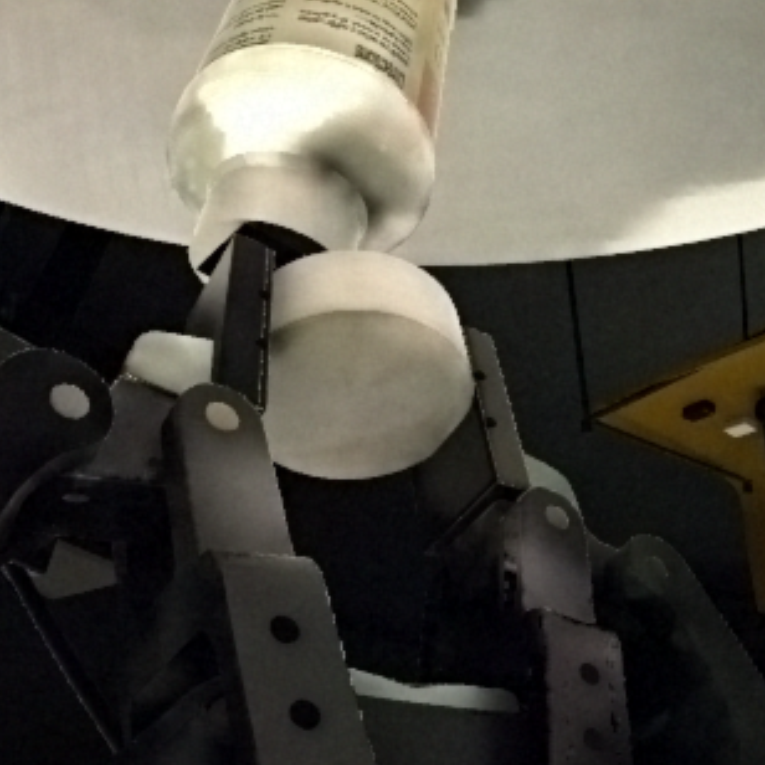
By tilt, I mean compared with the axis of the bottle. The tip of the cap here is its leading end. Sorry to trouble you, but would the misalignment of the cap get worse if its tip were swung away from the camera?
Yes
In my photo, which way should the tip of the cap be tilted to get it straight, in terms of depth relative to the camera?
Toward the camera
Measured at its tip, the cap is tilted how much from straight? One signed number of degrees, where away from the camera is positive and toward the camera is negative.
+21°
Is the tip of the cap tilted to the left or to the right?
The tip is tilted to the left.
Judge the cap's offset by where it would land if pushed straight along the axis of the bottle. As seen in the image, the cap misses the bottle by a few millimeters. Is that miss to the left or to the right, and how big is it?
To the right, 16.8 mm
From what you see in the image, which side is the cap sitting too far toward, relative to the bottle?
The right
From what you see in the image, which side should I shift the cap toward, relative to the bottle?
The left
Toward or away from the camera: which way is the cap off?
Toward the camera
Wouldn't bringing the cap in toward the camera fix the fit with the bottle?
No
